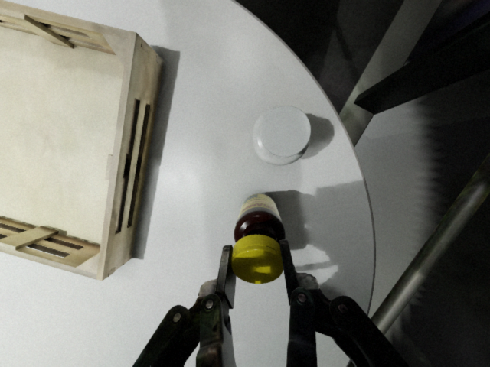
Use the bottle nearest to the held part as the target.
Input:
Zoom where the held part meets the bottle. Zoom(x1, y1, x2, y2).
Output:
zoom(210, 210, 310, 310)
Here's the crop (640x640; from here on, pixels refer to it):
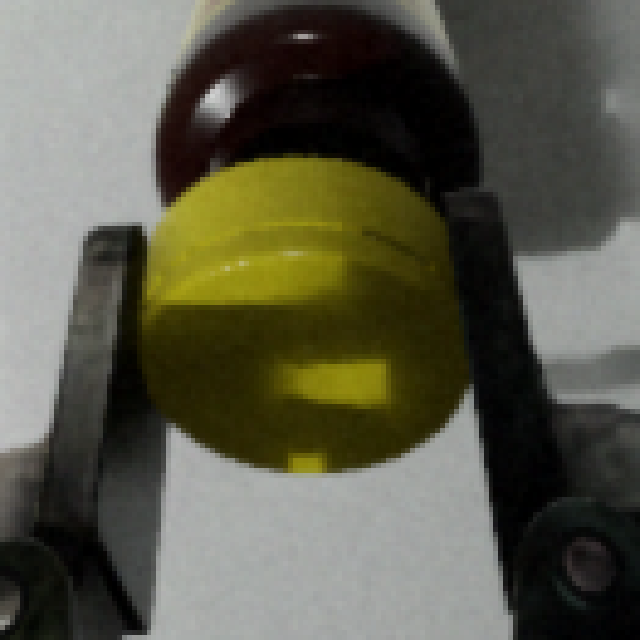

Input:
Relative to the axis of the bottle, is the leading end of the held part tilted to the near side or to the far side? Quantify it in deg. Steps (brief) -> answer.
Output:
Leading end at (302, 272)
10 mm back along its center line: (303, 340)
If it were straight, that would be at (302, 317)
The difference has a component of 25.9 px to the far side
At about 7.79 px/mm, that's 25.9 / 7.79 = 3.3 mm
Its back end leans asin(3.3 / 10) = 19° that way, so its leading end points to the near side
Final answer: Near side, 19°
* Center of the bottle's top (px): (317, 233)
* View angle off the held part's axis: 49°
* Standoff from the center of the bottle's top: 9.2 mm
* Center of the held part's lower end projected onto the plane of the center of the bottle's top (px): (303, 235)
